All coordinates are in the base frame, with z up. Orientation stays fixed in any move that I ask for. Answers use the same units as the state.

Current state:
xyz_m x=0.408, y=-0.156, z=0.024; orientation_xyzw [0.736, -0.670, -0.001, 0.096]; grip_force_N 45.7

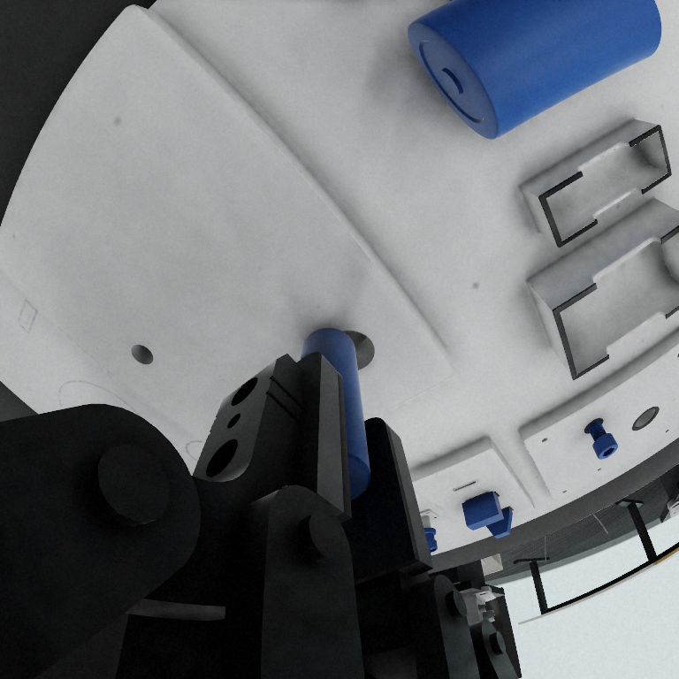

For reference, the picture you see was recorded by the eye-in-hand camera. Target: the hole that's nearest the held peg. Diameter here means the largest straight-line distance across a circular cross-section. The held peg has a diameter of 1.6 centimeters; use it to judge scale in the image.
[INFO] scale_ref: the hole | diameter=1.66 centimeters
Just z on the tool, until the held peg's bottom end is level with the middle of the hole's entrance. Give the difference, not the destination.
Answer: x=0.000, y=0.000, z=-0.004
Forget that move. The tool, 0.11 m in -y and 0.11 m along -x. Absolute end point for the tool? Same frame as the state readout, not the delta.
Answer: x=0.298, y=-0.266, z=0.024
